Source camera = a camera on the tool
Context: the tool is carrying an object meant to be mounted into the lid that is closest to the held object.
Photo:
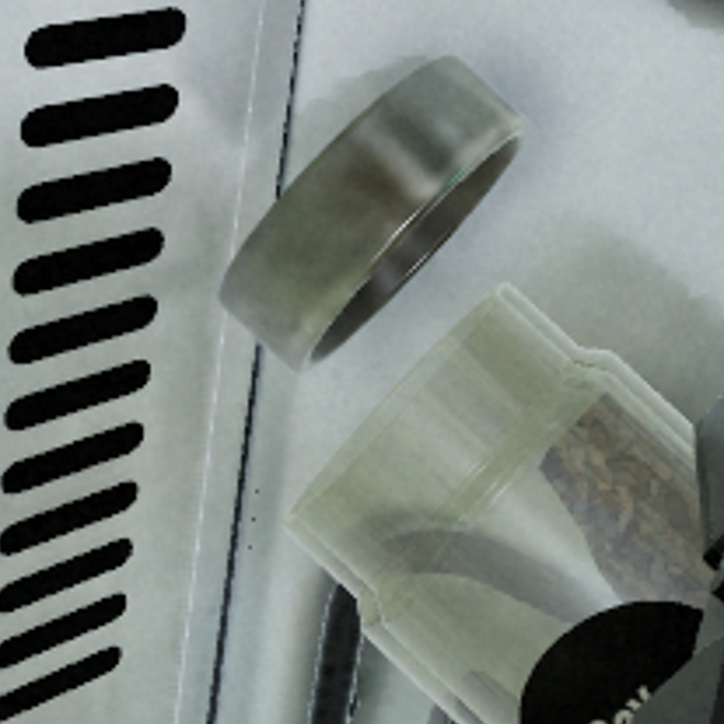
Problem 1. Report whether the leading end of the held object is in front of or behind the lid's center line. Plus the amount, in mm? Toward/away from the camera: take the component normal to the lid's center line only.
Hard to tell from this view: somewhere between 17.0 mm in front and 0.0 mm. A closer look or another angle would help.
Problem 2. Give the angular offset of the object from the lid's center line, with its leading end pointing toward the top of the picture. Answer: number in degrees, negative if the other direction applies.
0
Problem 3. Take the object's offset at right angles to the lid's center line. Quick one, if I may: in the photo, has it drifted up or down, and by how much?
Down, 15.2 mm
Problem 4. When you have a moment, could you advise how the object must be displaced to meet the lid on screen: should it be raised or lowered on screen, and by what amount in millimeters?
Raised, 15.2 mm
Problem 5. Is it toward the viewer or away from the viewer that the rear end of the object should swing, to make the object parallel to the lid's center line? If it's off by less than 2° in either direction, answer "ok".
ok
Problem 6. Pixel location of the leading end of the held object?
(396, 400)
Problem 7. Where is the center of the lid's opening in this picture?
(418, 248)
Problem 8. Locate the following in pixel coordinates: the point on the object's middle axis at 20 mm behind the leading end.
(521, 515)
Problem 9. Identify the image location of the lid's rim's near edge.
(409, 232)
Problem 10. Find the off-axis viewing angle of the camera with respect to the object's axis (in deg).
86
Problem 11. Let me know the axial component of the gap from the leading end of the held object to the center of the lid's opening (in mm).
11.7
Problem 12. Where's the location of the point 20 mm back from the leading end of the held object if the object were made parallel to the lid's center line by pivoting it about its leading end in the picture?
(521, 515)
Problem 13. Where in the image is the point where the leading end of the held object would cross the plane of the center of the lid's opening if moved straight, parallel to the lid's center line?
(325, 333)
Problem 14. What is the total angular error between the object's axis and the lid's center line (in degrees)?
1
